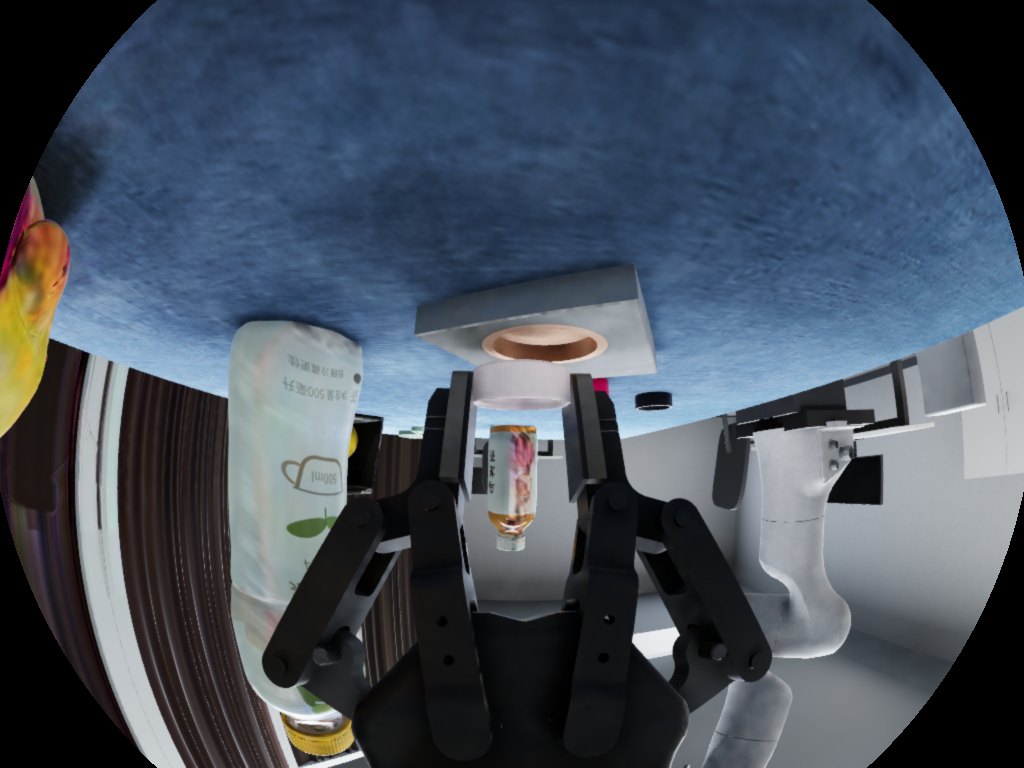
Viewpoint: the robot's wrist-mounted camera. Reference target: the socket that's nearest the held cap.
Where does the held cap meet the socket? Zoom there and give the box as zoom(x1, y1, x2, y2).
zoom(400, 230, 680, 510)
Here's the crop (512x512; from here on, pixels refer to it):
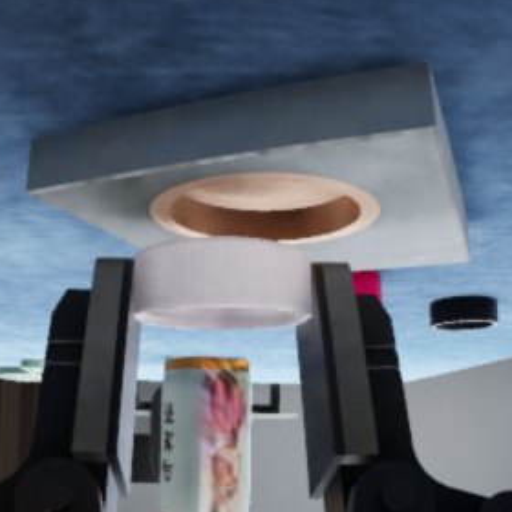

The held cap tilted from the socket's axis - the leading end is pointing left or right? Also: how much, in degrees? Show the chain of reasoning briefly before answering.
Leading end at [221, 256]
10 mm back along its center line: [221, 311]
If it were straight, that would be at [221, 311]
The difference has a component of 0.6 px right
At about 5.63 px/mm, that's 0.6 / 5.63 = 0.1 mm
Its back end leans asin(0.1 / 10) = 1° that way, so its leading end points left
=> left, 1°

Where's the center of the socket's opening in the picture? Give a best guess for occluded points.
[264, 215]

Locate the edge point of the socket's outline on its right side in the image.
[359, 216]

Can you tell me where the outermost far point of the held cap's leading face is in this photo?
[224, 274]

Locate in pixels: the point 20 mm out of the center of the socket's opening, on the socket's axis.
[264, 320]

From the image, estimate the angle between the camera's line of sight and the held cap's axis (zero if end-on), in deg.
77°

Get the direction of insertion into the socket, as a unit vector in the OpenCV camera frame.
[0.02, -0.98, 0.21]

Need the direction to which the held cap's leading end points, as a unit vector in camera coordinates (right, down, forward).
[0.01, -0.98, 0.19]

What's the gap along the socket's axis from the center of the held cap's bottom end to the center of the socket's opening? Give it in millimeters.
9.0 mm

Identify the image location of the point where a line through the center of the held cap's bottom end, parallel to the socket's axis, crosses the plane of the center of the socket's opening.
[222, 209]
